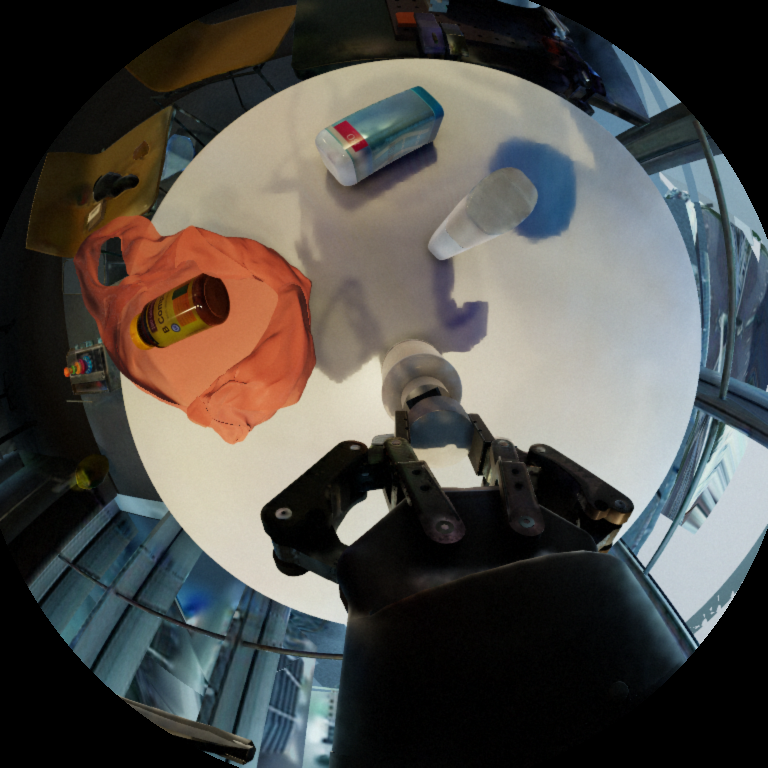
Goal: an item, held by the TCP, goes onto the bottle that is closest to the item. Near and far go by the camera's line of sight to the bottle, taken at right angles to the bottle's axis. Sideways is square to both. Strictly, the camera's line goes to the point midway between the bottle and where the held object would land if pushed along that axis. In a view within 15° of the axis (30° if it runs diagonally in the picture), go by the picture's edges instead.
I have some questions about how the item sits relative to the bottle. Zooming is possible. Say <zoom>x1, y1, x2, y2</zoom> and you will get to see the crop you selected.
<zoom>380, 380, 490, 490</zoom>
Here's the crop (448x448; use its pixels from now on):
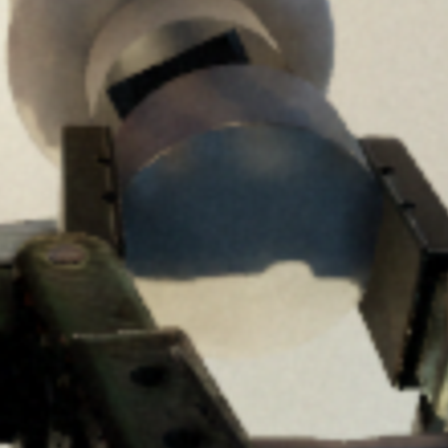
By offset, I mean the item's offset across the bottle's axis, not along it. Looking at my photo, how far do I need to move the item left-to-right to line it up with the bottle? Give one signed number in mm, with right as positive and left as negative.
-1.0 mm
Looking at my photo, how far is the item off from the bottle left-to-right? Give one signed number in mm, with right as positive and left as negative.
+1.0 mm
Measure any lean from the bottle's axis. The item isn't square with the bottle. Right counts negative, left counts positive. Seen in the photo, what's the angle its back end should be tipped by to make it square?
-4.6°
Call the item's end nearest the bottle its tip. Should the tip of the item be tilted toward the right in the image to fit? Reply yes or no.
no
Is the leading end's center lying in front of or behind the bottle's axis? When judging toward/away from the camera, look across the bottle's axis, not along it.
Behind
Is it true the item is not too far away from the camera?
No
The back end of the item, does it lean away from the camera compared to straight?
Yes
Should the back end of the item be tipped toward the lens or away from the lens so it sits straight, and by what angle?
Toward the lens, 3.2°
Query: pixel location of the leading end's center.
x=230, y=179
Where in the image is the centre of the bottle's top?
x=197, y=117
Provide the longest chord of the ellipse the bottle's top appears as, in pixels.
209 px
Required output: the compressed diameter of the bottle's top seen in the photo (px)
188 px
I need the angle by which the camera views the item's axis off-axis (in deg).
31.7 degrees
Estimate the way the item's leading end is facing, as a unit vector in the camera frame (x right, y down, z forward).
[0.04, -0.38, 0.92]
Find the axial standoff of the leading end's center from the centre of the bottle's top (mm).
3.2 mm
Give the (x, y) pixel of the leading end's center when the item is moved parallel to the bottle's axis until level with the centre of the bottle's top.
x=226, y=170
